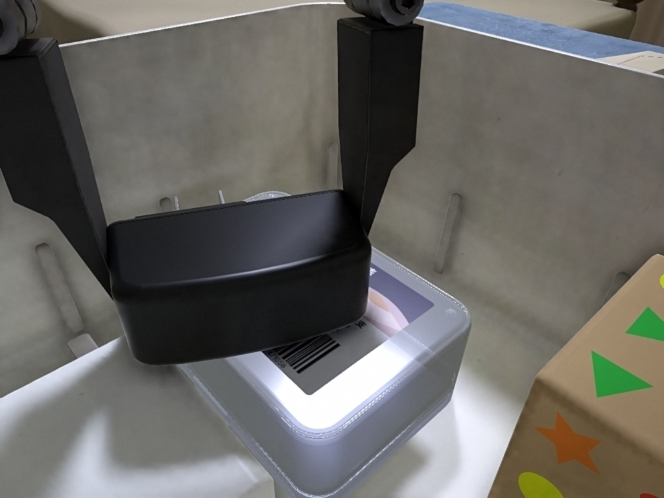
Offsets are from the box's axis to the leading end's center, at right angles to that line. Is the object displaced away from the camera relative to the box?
No
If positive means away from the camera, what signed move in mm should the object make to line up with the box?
+13.9 mm
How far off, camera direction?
13.9 mm too close to the camera.
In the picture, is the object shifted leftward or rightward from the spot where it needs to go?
It's shifted leftward.
